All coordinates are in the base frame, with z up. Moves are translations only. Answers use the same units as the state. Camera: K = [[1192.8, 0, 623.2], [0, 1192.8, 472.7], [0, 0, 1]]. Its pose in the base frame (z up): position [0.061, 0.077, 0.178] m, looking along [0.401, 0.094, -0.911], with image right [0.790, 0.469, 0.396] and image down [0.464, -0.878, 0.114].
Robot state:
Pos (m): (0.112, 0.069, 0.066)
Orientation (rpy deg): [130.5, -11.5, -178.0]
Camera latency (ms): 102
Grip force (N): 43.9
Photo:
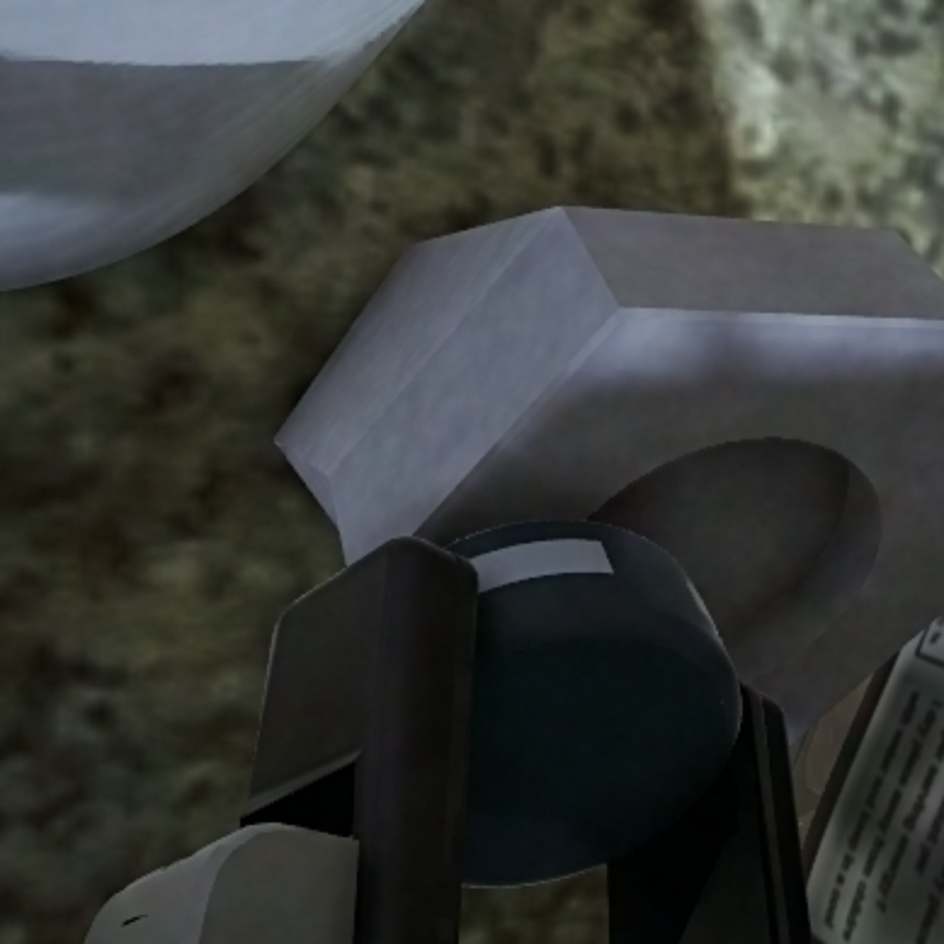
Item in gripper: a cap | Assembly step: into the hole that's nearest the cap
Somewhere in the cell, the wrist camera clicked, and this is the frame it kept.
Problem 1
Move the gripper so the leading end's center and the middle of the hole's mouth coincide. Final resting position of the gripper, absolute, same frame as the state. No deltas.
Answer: (0.128, 0.086, 0.066)
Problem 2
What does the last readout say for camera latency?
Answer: 102 ms
